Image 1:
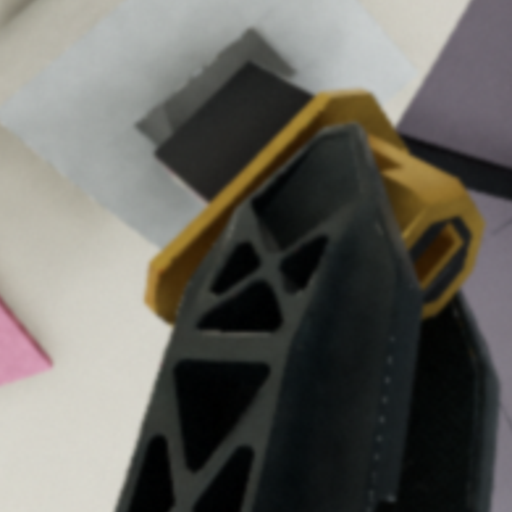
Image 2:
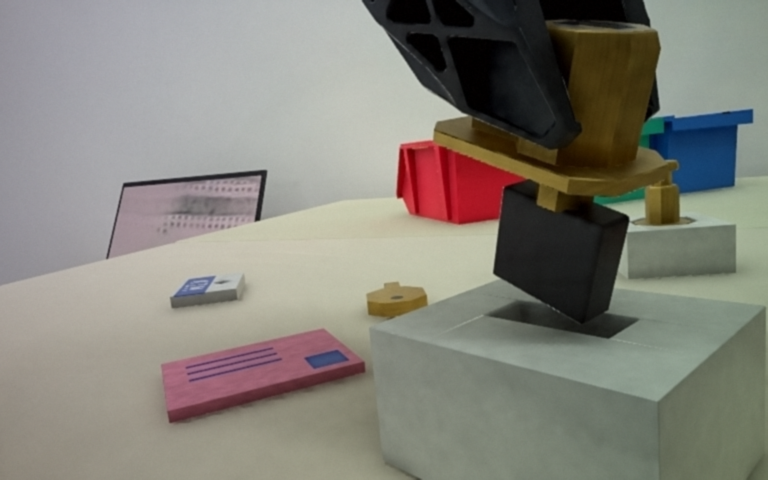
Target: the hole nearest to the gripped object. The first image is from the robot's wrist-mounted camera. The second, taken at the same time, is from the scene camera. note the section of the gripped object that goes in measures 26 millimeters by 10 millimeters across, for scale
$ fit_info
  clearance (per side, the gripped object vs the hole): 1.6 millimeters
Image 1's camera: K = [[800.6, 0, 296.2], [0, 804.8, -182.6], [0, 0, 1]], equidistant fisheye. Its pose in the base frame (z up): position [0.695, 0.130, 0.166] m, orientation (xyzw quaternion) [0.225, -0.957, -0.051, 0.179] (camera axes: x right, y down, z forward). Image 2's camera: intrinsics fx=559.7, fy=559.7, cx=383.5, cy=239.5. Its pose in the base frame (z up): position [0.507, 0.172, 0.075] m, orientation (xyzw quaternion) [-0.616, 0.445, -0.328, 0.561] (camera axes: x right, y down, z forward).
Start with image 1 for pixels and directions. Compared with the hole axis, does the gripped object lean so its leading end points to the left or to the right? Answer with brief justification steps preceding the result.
Leading end at (212, 120)
50 mm back along its center line: (399, 242)
If it were straight, that would be at (299, 301)
The difference has a component of 117.0 px to the right
At about 7.23 px/mm, that's 117.0 / 7.23 = 16.2 mm
Its tail end leans asin(16.2 / 50) = 19° that way, so its leading end points to the left
So: left

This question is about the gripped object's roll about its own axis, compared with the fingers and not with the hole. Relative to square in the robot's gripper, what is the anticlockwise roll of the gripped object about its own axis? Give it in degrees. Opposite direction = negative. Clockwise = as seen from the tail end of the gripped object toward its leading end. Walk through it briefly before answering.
Across its leading end, its midline runs from (163, 168) to (260, 73)
Square in the fingers, that would run from (164, 169) to (260, 72)
So it's rolled about 1° clockwise
So: -1

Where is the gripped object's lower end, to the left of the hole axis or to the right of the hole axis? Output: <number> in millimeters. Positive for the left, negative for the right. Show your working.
Leading end at (212, 120), hole at (218, 98)
Gap along the axis ≈ 5.1 mm
Pushed straight in, it lands at (206, 106)
Its miss has a component of 13.6 px to the left
Scale that way ≈ 5.19 px/mm
Offset = 13.6 / 5.19 = 2.6 mm
So: 2.6

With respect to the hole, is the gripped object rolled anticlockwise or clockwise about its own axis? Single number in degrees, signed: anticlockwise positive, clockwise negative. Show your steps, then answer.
Across its leading end, its midline runs from (163, 168) to (260, 73)
Matched to the hole, that would run from (168, 172) to (256, 67)
So it's rolled about 7° clockwise
So: -7

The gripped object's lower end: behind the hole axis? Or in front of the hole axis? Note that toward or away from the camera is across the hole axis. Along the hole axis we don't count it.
behind

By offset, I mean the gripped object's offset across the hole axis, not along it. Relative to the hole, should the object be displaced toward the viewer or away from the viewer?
Toward the viewer

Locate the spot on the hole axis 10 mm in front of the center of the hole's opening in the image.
(231, 125)

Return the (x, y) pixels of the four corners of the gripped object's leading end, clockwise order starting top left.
(148, 152), (248, 55), (272, 89), (177, 183)

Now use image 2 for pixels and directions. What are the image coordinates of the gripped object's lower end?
(546, 292)

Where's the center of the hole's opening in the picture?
(557, 316)

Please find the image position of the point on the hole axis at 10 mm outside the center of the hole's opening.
(555, 273)

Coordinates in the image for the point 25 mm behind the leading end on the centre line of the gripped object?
(564, 190)

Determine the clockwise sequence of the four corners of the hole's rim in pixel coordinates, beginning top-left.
(484, 315), (518, 300), (638, 318), (608, 337)

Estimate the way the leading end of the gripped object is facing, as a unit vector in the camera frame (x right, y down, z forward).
[-0.02, 0.89, 0.45]

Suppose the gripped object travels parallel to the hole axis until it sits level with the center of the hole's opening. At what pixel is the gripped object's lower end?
(547, 314)
